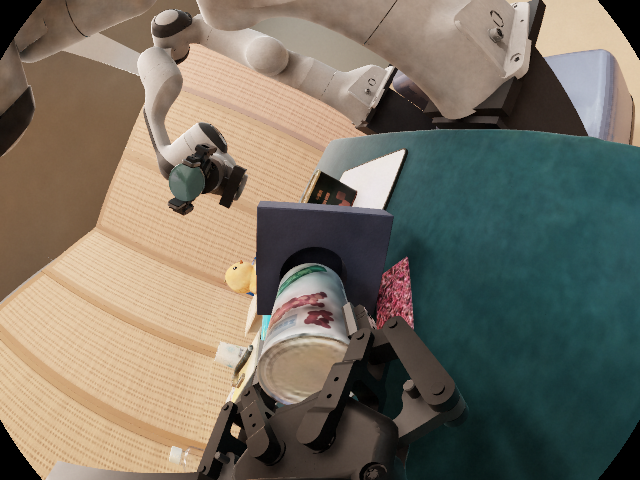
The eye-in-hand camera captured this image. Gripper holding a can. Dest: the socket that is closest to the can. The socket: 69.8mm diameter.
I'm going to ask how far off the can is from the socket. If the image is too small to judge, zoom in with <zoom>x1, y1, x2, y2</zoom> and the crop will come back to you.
<zoom>180, 160, 450, 430</zoom>
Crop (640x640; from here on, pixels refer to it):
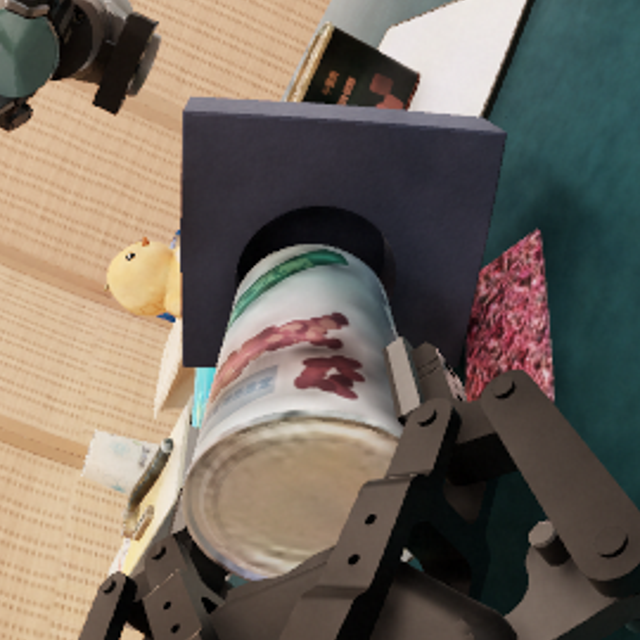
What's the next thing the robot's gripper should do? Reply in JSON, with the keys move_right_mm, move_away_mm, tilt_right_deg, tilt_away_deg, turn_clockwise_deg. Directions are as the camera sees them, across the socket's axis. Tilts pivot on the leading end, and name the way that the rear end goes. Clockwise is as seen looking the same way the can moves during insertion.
{"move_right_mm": 5.6, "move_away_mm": -8.9, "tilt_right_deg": 5, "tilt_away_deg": 6, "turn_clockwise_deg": 0}
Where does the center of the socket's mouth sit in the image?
(316, 282)
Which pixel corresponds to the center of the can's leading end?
(311, 317)
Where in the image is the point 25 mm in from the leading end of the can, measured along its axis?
(311, 346)
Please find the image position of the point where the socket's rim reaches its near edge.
(300, 208)
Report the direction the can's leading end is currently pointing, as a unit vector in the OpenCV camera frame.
[-0.03, -0.25, 0.97]
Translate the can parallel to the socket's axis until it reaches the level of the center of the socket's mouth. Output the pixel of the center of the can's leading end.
(308, 302)
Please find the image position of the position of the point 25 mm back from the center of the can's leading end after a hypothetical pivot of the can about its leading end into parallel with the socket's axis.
(318, 351)
